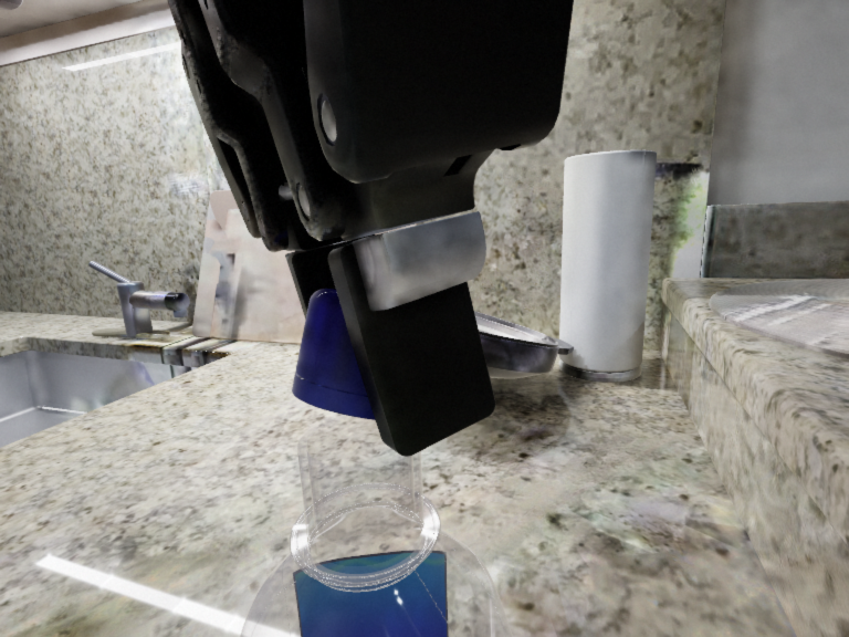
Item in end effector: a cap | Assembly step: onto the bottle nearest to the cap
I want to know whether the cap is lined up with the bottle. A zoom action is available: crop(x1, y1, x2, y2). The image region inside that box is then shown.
crop(280, 290, 520, 530)
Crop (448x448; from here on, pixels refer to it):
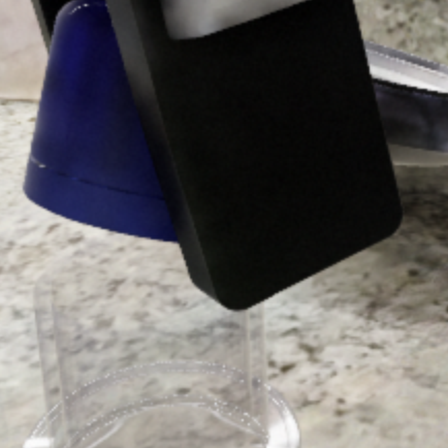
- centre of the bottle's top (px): [149, 277]
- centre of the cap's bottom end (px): [163, 208]
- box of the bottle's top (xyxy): [32, 229, 262, 340]
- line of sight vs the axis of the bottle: 63°
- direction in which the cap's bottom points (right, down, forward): [-0.18, 0.98, 0.00]
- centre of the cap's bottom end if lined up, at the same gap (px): [145, 222]
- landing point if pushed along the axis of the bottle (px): [166, 262]
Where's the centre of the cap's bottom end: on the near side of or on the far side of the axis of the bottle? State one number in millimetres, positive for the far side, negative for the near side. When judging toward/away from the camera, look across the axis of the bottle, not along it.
+3
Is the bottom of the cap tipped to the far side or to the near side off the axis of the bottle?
near side
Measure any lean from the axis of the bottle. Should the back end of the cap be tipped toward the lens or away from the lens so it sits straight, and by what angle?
Toward the lens, 11°
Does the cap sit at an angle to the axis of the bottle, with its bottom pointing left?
yes
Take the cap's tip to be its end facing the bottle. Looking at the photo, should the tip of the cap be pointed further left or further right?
It should be pointed further right.
